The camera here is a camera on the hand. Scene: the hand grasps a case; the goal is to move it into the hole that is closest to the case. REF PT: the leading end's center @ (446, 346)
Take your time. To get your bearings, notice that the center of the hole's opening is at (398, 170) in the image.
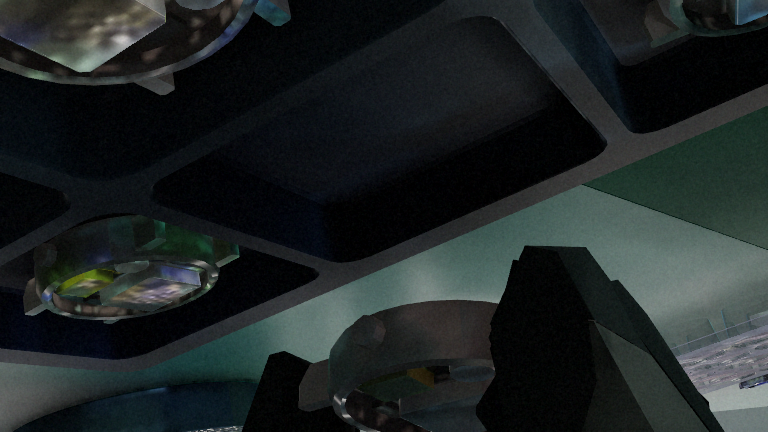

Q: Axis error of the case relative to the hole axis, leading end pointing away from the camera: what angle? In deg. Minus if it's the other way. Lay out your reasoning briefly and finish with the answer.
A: If it were straight, the case would be seen about 78° from end-on
It's seen about 66° from end-on
Its back end leans 78 - 66 = 12° toward the camera, so its leading end points away from the camera
Final answer: 12
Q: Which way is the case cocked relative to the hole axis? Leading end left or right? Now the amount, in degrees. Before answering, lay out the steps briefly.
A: Leading end at (446, 346)
10 mm back along its center line: (449, 407)
If it were straight, that would be at (463, 408)
The difference has a component of 13.0 px left
At about 6.52 px/mm, that's 13.0 / 6.52 = 2.0 mm
Its back end leans asin(2.0 / 10) = 12° that way, so its leading end points right
Final answer: 12° right
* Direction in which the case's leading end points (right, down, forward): [-0.01, -0.84, 0.55]
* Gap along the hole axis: 32.1 mm
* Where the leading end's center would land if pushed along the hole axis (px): (397, 169)
